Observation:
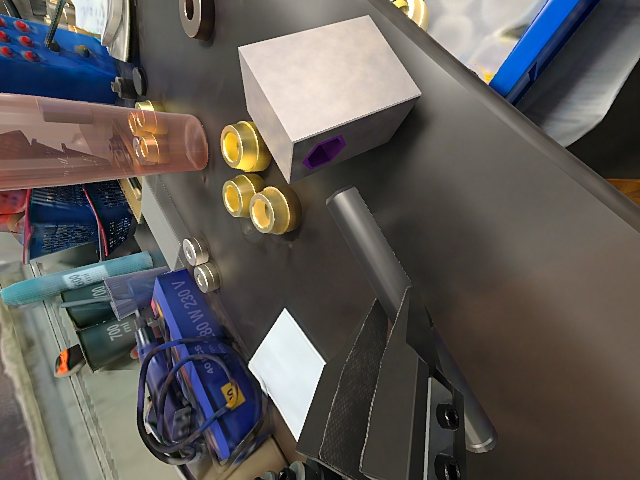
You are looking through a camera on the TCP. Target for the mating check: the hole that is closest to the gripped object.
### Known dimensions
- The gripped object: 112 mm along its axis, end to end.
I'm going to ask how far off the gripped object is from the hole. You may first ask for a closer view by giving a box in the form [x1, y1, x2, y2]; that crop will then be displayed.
[260, 120, 500, 360]
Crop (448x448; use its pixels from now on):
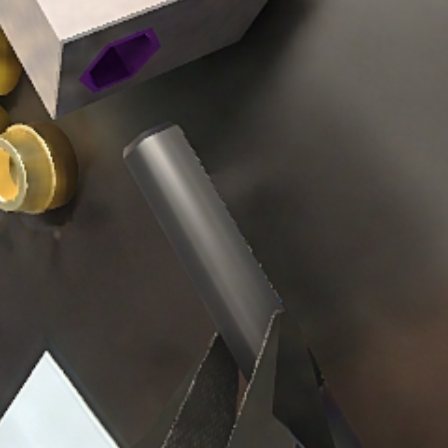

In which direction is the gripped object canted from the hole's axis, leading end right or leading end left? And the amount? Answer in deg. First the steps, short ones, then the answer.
Leading end at (149, 137)
50 mm back along its center line: (255, 325)
If it were straight, that would be at (257, 323)
The difference has a component of 2.5 px left
At about 4.48 px/mm, that's 2.5 / 4.48 = 0.6 mm
Its tail end leans asin(0.6 / 50) = 1° that way, so its leading end points right
=> Right, 1°

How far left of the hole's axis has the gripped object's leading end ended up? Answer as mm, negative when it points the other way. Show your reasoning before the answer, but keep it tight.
Leading end at (149, 137), hole at (120, 62)
Gap along the axis ≈ 19.8 mm
Pushed straight in, it lands at (109, 69)
Its miss has a component of 13.3 px left
Scale that way ≈ 4.14 px/mm
Offset = 13.3 / 4.14 = 3.2 mm
=> 3.2

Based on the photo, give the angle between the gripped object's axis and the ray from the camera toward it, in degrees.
75°

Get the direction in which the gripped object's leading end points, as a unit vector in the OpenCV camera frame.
[-0.47, -0.87, 0.14]
